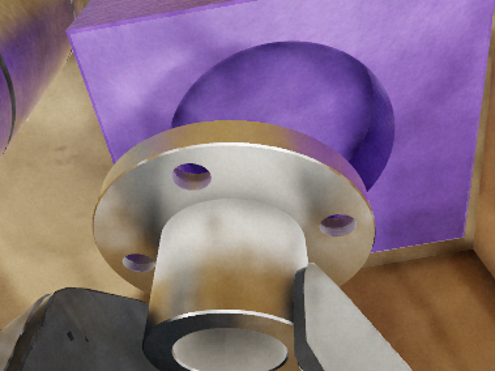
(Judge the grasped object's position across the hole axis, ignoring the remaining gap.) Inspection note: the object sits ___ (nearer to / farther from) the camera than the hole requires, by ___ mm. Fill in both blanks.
Nearer to, 3.1 mm

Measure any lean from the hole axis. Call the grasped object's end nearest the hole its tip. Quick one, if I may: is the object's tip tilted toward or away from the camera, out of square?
Toward

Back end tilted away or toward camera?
away

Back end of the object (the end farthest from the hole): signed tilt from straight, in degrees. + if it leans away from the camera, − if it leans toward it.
9°

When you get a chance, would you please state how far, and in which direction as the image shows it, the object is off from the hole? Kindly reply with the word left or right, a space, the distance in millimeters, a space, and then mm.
left 14.4 mm

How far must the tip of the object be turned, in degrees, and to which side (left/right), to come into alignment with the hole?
7 degrees, left

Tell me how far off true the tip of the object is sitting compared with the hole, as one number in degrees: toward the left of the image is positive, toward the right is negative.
-7°

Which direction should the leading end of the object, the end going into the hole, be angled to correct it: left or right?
left
